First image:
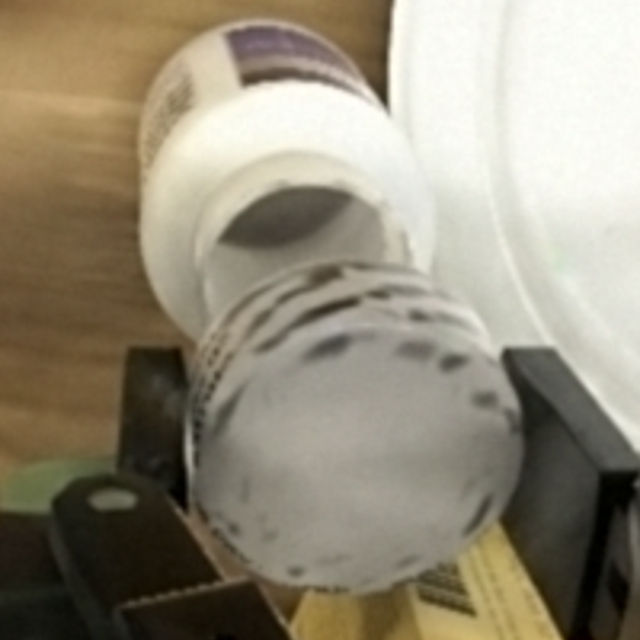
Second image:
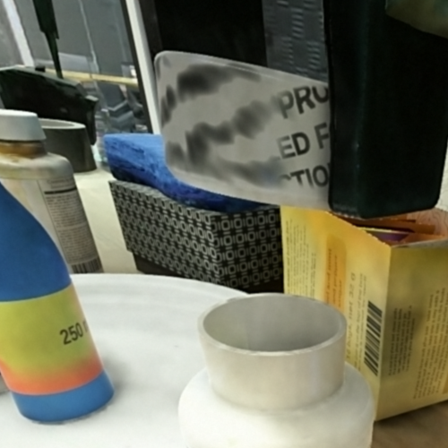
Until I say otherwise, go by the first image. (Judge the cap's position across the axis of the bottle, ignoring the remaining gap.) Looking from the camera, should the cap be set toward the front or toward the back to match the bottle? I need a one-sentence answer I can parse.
It should be set toward the front.
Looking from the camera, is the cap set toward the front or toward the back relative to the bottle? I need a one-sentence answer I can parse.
It is set toward the back.
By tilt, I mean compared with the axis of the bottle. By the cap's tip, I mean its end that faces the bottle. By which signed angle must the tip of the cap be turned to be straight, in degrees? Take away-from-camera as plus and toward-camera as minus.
+5.7°
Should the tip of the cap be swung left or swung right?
It should be swung left.
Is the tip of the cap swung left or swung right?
It's swung right.
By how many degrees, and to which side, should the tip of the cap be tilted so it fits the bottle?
2.2° to the left
